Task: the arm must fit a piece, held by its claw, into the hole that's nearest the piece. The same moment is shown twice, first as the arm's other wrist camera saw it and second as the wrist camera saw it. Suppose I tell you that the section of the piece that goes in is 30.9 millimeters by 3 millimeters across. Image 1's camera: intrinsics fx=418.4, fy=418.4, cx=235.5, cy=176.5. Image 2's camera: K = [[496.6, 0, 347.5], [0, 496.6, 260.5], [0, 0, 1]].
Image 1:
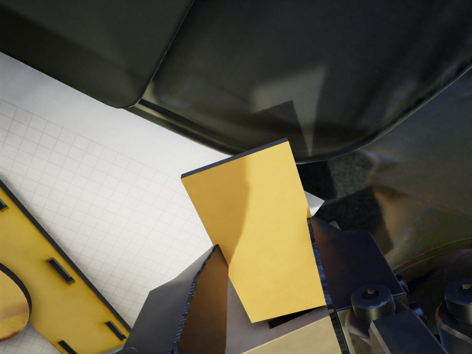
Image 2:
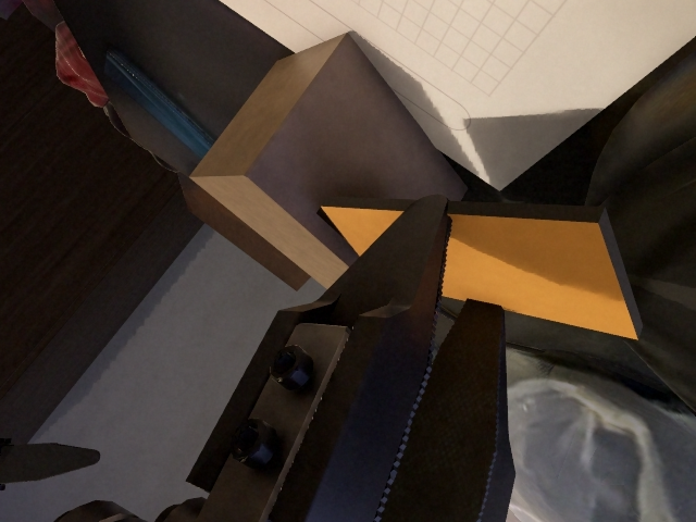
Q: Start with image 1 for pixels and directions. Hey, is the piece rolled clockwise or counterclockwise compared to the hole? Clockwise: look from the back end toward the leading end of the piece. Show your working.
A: Across its leading end, its midline runs from (252, 322) to (337, 298)
Matched to the hole, that would run from (253, 324) to (336, 296)
So it's rolled about 4° clockwise
Answer: clockwise
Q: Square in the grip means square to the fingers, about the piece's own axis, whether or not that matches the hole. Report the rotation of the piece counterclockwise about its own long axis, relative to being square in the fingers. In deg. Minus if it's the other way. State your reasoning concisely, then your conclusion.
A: Across its leading end, its midline runs from (252, 322) to (337, 298)
Square in the fingers, that would run from (252, 321) to (337, 299)
So it's rolled about 2° counterclockwise
Answer: 2
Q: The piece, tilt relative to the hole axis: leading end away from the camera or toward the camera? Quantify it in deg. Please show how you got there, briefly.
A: If it were straight, the piece would be seen about 42° from end-on
It's seen about 46° from end-on
Its back end leans 46 - 42 = 4° away from the camera, so its leading end points toward the camera
Answer: toward, 4°
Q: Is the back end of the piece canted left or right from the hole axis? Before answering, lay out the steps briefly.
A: Leading end at (294, 310)
50 mm back along its center line: (248, 191)
If it were straight, that would be at (230, 204)
The difference has a component of 21.6 px right
At about 3.43 px/mm, that's 21.6 / 3.43 = 6.3 mm
Its back end leans asin(6.3 / 50) = 7° that way, so its leading end points left
Answer: right
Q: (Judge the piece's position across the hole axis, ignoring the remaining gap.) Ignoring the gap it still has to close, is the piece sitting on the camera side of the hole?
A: Yes
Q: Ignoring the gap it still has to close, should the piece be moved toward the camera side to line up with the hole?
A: No
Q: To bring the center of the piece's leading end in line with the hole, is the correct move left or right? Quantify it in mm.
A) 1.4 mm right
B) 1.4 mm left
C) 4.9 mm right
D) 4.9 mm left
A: C
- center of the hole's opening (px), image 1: (308, 307)
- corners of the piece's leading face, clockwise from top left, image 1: (252, 319), (335, 295), (338, 301), (253, 326)
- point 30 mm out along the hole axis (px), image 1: (276, 249)
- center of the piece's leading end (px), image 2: (353, 242)
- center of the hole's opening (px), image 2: (359, 244)
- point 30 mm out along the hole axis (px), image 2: (446, 258)
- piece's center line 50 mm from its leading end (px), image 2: (552, 272)
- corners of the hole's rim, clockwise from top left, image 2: (323, 201), (397, 272), (391, 282), (316, 213)
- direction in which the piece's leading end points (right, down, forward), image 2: [-0.69, -0.13, 0.71]
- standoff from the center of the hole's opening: 3.8 mm
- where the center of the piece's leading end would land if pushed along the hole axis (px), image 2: (344, 240)
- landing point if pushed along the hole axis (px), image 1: (298, 317)
